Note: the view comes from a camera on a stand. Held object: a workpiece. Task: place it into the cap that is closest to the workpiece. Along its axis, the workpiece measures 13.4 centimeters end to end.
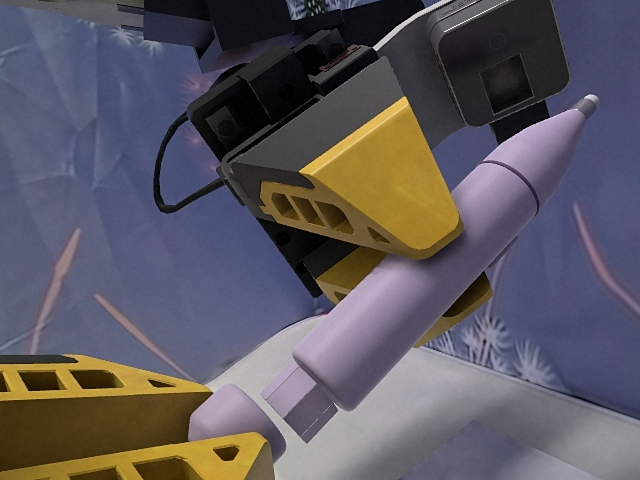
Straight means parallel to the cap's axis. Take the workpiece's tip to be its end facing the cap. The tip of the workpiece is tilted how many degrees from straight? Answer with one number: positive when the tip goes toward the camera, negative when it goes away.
-9°
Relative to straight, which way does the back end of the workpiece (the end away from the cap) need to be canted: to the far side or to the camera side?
Far side
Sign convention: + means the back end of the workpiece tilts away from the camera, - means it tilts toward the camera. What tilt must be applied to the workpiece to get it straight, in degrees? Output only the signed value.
+9
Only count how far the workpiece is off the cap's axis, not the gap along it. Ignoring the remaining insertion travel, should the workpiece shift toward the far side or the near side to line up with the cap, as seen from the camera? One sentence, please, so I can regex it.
It should shift toward the near side.
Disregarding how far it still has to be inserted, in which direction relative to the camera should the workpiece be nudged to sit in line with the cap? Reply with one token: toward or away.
toward
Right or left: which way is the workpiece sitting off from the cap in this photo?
right
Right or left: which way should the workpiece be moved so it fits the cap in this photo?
left
